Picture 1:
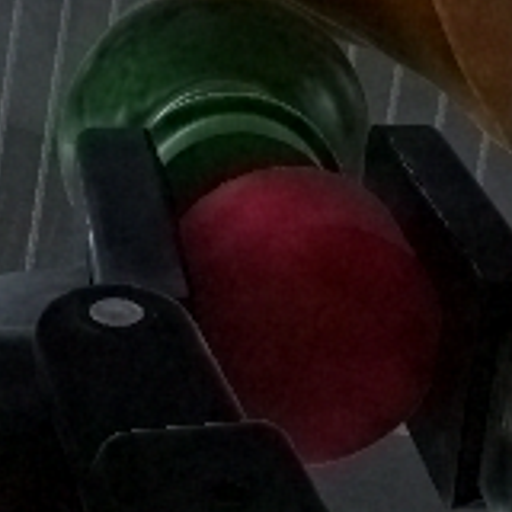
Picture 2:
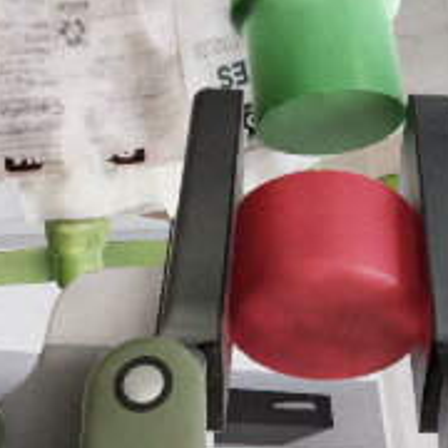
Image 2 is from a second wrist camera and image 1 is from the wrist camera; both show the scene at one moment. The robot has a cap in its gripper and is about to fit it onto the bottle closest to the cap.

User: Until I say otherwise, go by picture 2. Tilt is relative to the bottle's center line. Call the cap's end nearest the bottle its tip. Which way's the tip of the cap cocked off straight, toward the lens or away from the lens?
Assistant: Away
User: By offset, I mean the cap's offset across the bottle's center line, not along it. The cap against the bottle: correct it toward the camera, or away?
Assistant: away
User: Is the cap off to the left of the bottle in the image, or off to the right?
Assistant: It's off to the left.
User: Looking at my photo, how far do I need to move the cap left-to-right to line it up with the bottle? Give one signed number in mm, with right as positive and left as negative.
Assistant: +3 mm
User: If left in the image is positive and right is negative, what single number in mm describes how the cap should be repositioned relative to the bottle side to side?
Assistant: -3 mm
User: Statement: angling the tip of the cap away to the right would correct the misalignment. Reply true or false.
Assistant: false
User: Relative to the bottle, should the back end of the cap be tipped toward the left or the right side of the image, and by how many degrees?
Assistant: Toward the right side, 7 degrees
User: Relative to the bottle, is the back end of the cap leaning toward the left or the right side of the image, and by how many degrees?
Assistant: Toward the left side, 7 degrees
